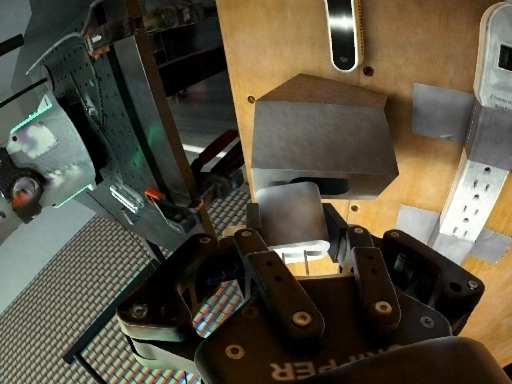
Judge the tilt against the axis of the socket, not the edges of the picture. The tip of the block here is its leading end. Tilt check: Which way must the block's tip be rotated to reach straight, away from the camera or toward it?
The tip must be rotated 15° toward the camera.
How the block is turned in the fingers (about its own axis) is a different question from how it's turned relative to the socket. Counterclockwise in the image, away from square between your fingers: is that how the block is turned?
Yes
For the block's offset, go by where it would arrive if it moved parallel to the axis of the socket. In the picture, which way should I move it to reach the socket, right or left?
right
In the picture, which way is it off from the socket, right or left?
left
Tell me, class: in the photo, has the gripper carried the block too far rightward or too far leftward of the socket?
It has carried it too far leftward.
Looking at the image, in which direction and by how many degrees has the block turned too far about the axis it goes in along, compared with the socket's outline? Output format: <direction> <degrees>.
counterclockwise 10
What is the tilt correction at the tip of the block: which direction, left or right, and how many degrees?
Right, 7°
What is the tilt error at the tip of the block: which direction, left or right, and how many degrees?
Left, 7°
